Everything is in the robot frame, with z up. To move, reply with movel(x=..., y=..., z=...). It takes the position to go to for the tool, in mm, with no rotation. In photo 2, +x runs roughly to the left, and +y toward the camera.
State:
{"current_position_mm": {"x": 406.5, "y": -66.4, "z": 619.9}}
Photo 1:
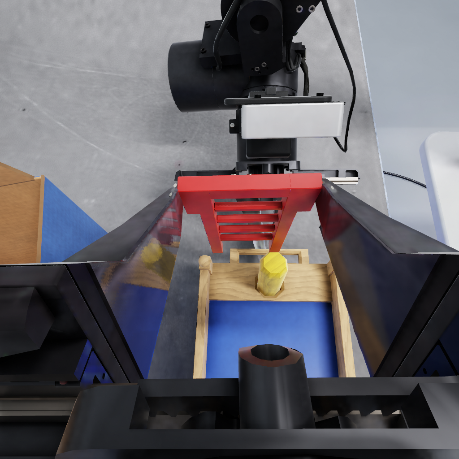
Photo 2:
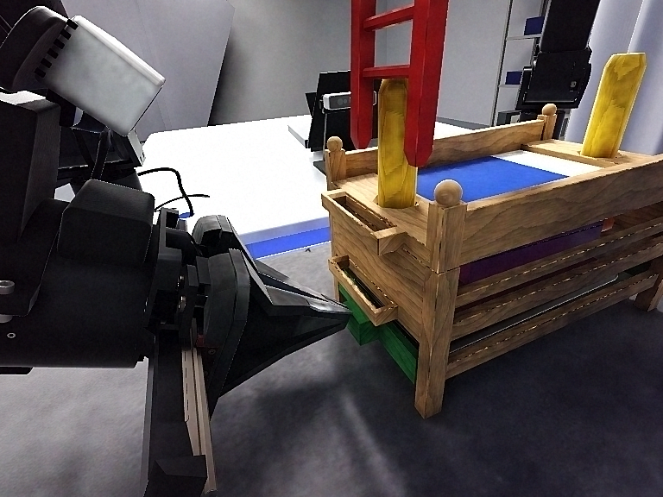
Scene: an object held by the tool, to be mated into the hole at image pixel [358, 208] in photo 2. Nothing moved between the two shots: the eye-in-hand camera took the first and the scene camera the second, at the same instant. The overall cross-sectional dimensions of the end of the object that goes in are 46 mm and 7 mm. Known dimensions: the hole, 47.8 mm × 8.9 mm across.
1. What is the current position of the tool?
{"x": 406.5, "y": -66.4, "z": 619.9}

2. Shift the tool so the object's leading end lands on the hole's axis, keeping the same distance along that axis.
movel(x=416.2, y=-82.1, z=619.9)
